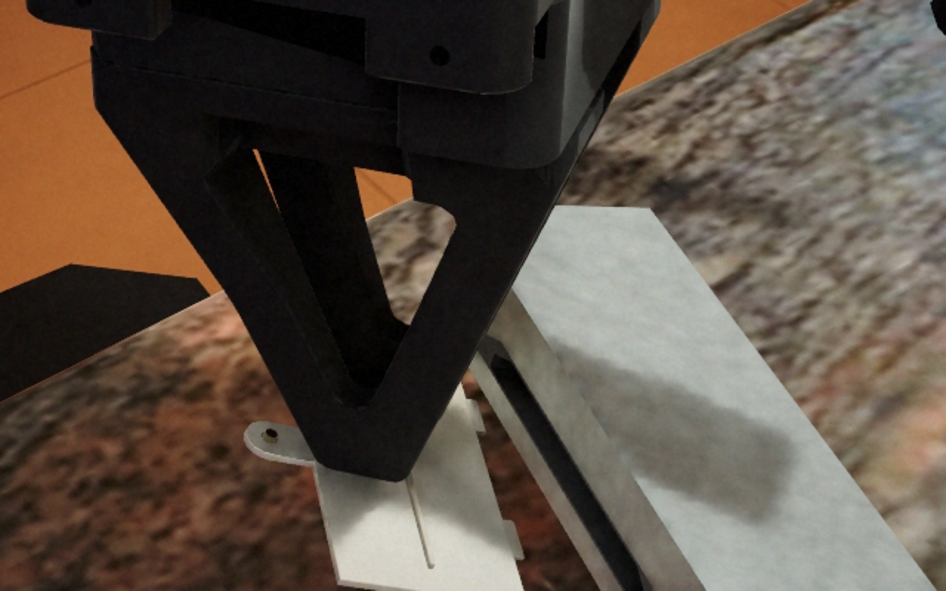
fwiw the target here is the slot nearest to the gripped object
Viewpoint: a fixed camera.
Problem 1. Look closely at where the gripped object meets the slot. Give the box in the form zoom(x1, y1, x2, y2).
zoom(220, 41, 770, 591)
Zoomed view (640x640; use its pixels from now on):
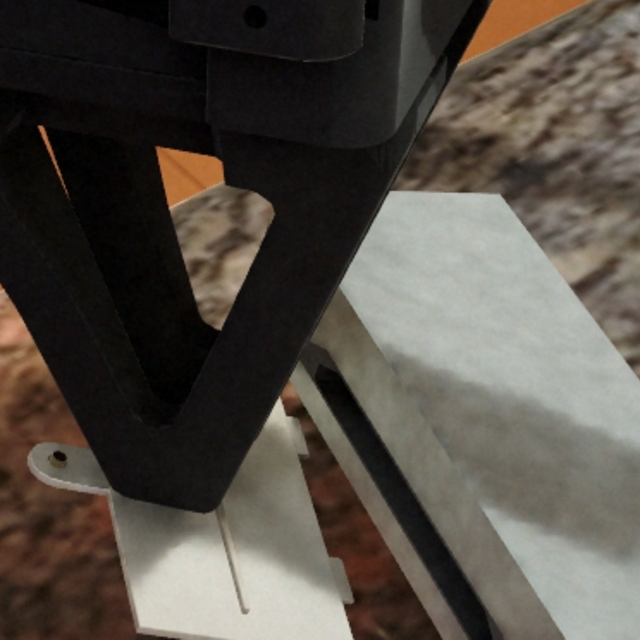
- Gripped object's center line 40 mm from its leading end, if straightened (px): (58, 517)
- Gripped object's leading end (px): (324, 507)
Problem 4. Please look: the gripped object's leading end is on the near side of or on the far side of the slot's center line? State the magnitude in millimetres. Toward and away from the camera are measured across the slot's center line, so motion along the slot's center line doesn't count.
Far side, 16.1 mm
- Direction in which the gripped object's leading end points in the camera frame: [0.90, 0.18, 0.40]
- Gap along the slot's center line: 3.3 mm
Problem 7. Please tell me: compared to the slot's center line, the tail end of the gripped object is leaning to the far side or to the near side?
Far side
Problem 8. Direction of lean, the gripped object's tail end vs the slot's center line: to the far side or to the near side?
Far side
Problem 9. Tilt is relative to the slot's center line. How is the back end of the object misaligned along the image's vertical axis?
Tilted up
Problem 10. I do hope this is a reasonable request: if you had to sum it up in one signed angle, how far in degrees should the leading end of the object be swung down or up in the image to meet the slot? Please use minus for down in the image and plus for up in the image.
+10°
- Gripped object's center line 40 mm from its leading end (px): (56, 464)
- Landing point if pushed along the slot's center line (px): (345, 507)
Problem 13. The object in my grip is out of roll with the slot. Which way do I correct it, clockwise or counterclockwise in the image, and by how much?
Counterclockwise, by 4°.
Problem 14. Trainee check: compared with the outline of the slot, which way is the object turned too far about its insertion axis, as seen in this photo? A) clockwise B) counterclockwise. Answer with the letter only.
A
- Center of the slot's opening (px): (402, 500)
